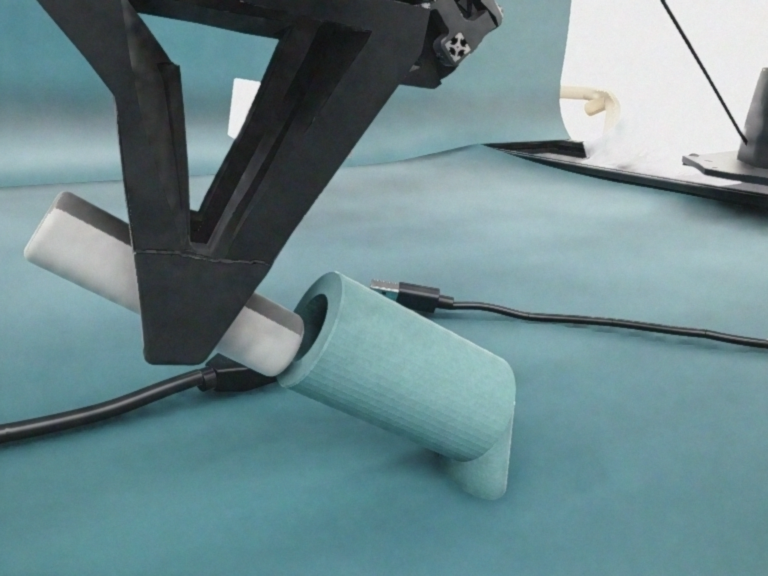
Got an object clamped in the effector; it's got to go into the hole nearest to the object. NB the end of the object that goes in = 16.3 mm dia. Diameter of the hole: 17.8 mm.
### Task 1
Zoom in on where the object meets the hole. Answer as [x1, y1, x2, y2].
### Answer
[80, 110, 480, 510]
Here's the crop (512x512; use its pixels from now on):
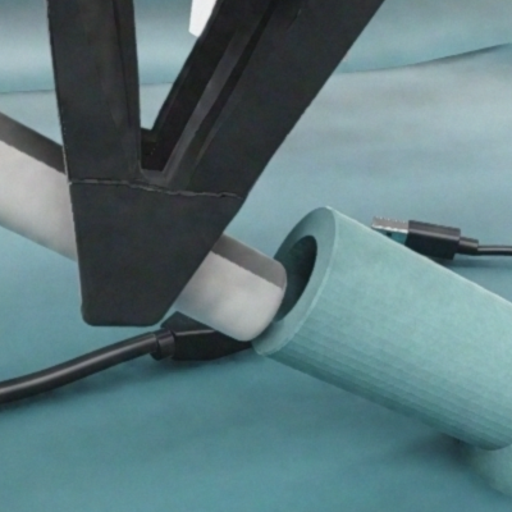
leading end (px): (265, 304)
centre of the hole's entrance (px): (291, 278)
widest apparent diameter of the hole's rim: 96 px
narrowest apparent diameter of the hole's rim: 34 px
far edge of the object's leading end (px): (252, 297)
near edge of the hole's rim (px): (307, 284)
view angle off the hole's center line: 70°
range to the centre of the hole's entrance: 16.1 cm
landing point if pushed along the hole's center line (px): (271, 307)
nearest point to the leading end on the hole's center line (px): (285, 275)
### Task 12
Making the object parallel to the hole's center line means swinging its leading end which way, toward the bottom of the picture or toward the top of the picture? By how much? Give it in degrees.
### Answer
up, 3°
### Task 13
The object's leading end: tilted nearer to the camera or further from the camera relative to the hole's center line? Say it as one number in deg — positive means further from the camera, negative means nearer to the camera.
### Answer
+2
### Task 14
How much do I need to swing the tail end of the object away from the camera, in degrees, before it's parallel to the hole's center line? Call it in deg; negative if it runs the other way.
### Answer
+2
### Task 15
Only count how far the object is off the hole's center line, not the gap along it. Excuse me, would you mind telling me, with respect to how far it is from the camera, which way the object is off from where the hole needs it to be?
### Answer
Too far from the camera
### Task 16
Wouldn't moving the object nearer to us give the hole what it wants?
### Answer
Yes
